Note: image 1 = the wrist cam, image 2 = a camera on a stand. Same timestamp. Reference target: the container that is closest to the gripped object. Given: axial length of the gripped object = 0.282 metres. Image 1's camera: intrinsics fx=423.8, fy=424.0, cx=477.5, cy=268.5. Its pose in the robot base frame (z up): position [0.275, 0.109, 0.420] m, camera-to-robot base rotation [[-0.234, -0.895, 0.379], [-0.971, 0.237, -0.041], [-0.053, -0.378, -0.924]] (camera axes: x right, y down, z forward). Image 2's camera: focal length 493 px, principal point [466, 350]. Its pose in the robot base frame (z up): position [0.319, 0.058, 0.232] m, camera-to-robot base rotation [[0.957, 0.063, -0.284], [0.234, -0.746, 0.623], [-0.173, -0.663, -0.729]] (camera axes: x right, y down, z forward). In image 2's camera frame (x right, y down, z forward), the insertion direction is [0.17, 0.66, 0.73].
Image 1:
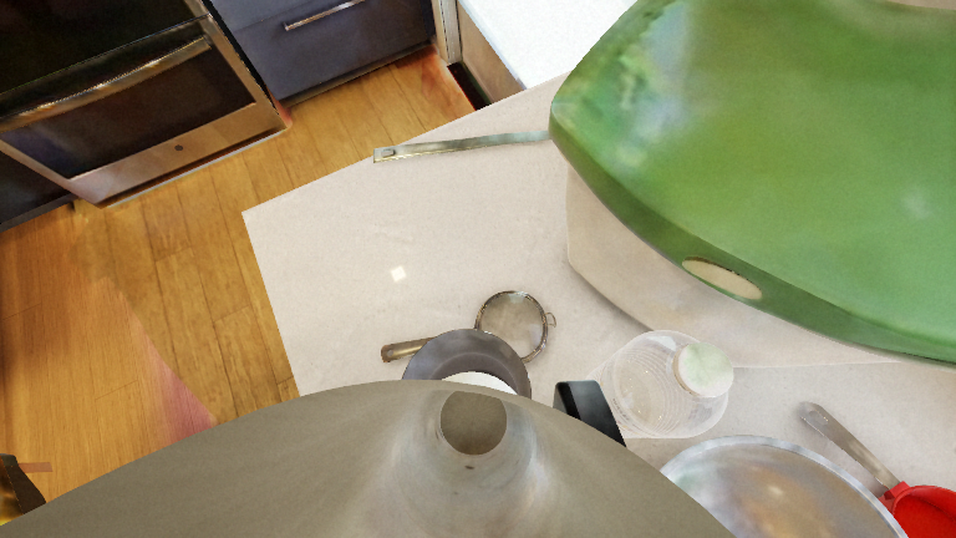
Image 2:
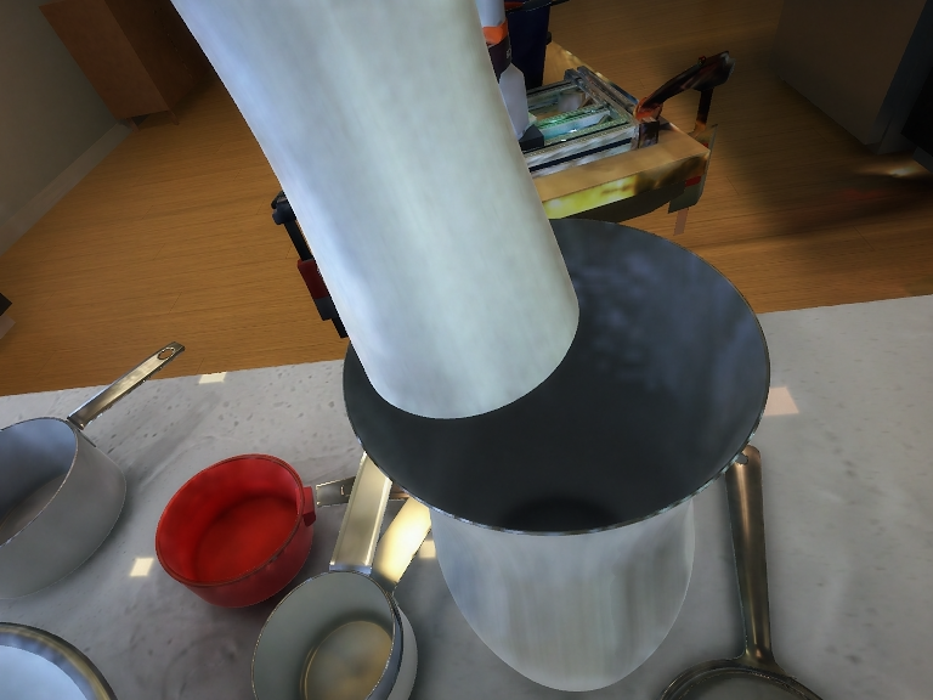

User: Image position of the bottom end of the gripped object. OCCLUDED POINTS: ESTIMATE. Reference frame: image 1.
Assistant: [474, 415]
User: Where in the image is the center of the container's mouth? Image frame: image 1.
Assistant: [464, 395]
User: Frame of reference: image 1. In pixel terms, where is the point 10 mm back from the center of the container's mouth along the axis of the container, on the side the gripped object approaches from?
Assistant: [463, 393]
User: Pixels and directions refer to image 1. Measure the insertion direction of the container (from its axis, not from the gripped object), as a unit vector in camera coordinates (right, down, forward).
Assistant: [0.05, 0.38, 0.92]
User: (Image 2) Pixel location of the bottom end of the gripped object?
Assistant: [470, 331]
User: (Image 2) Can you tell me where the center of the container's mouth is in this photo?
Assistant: [537, 335]
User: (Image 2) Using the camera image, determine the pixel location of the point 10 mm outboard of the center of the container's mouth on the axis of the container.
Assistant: [533, 298]
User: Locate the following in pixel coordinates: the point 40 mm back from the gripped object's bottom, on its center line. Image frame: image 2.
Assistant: [388, 137]
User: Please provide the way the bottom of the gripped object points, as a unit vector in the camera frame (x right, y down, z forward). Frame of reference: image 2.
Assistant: [0.29, 0.64, 0.71]
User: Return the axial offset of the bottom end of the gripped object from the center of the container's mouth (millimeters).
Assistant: 4 mm
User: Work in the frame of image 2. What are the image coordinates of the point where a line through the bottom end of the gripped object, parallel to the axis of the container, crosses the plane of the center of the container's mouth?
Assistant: [473, 344]
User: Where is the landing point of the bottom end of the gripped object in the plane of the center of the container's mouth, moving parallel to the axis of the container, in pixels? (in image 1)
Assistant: [475, 415]
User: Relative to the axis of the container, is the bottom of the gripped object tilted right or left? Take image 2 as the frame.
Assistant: right
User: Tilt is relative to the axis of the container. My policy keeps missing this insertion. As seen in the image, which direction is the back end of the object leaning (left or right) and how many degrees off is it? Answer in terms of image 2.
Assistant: Left, 6.7 degrees
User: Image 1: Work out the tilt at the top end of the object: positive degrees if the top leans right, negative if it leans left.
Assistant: +3.3°
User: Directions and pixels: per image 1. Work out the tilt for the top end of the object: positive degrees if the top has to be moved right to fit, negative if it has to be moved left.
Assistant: -3.3°
